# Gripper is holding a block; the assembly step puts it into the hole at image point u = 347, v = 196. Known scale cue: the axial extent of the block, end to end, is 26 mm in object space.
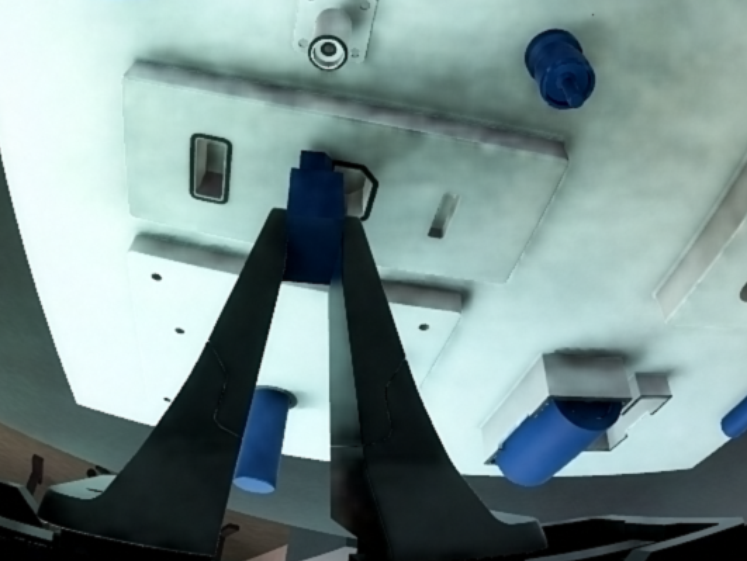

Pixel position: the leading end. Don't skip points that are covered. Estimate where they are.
(313, 177)

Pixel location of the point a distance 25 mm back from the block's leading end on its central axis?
(310, 248)

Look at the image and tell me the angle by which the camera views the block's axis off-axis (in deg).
39 deg

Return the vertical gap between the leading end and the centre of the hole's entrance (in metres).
0.0026 m

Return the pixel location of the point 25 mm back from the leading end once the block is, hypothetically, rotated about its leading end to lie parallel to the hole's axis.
(301, 249)

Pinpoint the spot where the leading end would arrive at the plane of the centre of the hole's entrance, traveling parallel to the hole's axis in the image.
(314, 171)

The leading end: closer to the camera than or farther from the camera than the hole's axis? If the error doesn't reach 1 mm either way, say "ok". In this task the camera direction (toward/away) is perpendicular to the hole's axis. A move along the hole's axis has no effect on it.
closer

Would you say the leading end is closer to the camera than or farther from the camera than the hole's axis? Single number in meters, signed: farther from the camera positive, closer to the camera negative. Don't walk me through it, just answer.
-0.0070

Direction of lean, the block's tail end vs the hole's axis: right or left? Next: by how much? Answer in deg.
right, 5 deg

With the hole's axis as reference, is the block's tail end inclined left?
no

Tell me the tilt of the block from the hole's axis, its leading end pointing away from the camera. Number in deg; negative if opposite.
1

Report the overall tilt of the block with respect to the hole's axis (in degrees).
5 deg
